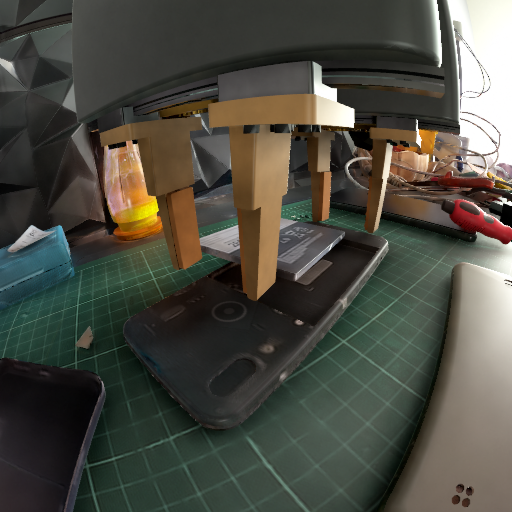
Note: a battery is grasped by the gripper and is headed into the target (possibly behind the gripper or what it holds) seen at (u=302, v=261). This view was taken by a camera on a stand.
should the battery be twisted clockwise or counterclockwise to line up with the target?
clockwise
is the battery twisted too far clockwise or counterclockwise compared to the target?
counterclockwise
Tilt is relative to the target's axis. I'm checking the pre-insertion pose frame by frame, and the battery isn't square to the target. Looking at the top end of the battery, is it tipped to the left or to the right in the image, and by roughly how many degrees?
To the right, about 6°
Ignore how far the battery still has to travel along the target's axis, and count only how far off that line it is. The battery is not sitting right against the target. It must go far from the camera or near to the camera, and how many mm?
Near to the camera, by 11.8 mm.
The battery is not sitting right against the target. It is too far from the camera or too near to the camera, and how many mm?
Too far from the camera, by 11.8 mm.
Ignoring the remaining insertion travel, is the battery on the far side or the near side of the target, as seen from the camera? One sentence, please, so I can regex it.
It is on the far side.
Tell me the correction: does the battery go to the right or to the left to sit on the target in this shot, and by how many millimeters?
To the right, 13.7 millimeters
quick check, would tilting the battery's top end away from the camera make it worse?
yes
